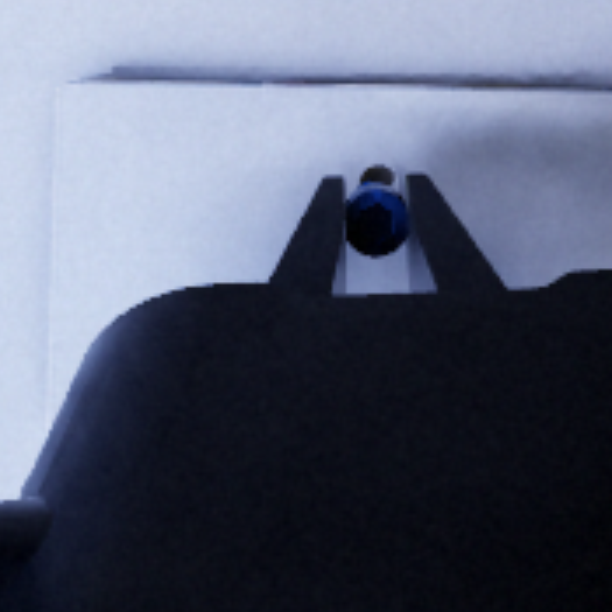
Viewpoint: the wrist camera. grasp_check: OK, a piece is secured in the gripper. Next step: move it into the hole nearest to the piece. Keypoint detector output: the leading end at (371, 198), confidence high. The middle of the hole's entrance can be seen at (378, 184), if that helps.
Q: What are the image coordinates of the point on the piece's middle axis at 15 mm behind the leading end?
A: (374, 210)
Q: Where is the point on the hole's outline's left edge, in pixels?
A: (359, 184)
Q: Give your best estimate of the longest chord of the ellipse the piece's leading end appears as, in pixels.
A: 38 px
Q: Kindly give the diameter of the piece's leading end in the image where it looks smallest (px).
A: 37 px
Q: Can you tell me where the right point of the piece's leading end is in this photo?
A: (390, 198)
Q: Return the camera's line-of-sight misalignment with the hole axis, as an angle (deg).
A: 9 deg
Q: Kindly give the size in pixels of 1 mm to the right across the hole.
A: 4.3
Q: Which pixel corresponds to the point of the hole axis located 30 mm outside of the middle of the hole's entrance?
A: (383, 206)
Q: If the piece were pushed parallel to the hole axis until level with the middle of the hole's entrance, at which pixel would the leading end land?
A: (369, 187)
